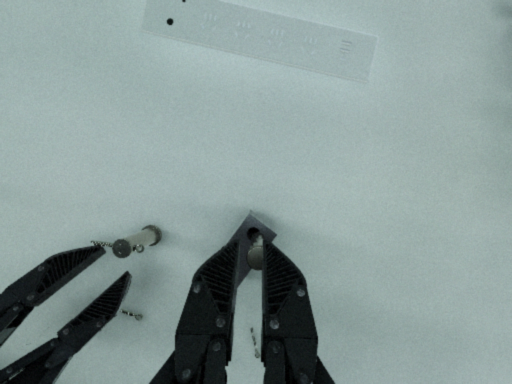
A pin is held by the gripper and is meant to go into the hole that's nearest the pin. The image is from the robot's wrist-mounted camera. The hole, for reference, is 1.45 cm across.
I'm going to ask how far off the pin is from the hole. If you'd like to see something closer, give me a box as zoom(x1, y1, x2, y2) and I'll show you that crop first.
zoom(210, 190, 310, 290)
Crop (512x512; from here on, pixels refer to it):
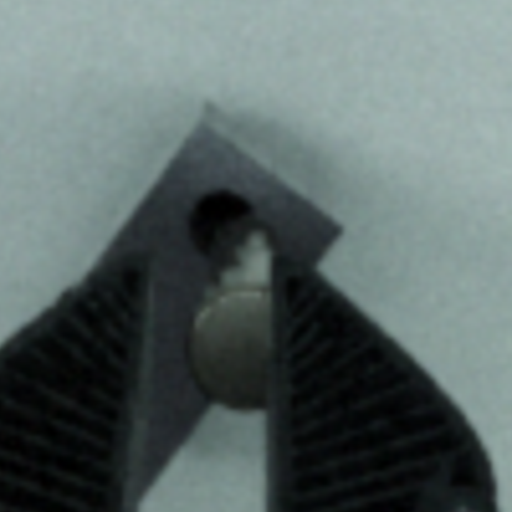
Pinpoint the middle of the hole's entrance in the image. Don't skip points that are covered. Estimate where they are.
(222, 225)
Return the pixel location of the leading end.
(246, 250)
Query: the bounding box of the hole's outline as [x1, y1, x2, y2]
[187, 190, 257, 260]
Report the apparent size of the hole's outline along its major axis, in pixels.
70 px
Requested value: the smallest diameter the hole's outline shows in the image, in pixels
69 px
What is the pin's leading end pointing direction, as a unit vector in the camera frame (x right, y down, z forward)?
[0.00, -0.01, 1.00]
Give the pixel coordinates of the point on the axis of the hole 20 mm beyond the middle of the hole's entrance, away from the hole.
(221, 247)
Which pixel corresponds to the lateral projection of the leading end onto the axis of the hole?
(221, 240)
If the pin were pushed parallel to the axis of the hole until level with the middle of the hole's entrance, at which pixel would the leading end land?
(246, 235)
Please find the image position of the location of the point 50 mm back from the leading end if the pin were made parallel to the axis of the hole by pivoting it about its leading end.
(248, 325)
